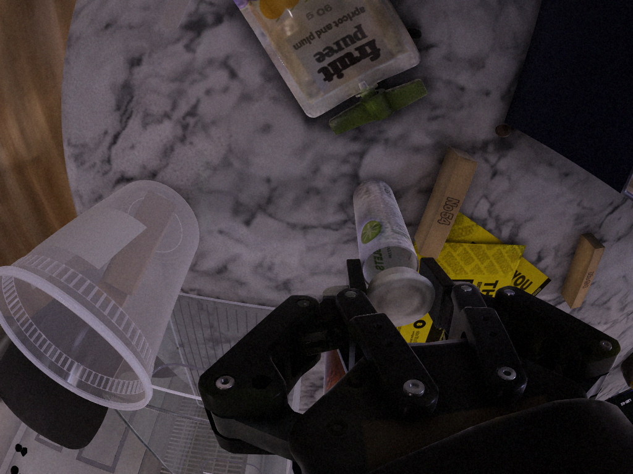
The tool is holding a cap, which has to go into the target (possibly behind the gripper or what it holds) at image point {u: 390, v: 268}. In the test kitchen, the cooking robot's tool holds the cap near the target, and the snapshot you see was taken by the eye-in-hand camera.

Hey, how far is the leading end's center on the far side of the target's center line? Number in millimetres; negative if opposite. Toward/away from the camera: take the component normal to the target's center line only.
3.3
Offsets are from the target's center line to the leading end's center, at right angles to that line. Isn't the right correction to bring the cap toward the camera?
Yes
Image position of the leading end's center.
(395, 287)
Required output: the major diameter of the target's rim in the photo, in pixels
55 px
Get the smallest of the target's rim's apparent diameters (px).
42 px
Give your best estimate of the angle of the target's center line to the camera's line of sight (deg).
40°
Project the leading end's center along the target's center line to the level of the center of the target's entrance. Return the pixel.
(392, 273)
